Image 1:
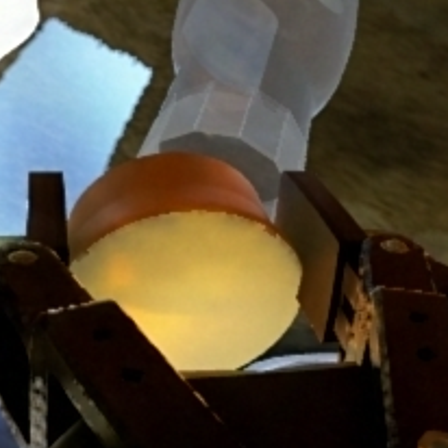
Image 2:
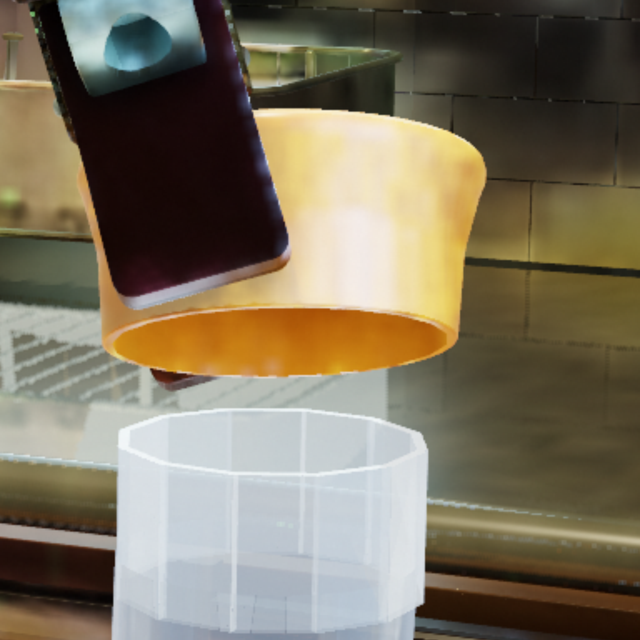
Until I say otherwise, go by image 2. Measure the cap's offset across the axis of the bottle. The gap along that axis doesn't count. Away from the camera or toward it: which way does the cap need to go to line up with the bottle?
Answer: away

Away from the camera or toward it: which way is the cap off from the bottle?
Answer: toward

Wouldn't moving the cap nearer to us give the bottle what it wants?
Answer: No

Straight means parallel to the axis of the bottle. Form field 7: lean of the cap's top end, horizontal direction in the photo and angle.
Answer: Left, 2.1°

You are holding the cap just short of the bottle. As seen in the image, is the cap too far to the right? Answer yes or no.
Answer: Yes

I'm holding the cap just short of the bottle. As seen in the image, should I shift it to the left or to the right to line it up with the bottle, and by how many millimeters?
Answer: To the left, 1 mm

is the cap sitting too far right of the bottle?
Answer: yes

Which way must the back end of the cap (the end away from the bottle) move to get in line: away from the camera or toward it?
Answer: Toward it

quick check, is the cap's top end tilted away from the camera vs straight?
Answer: yes
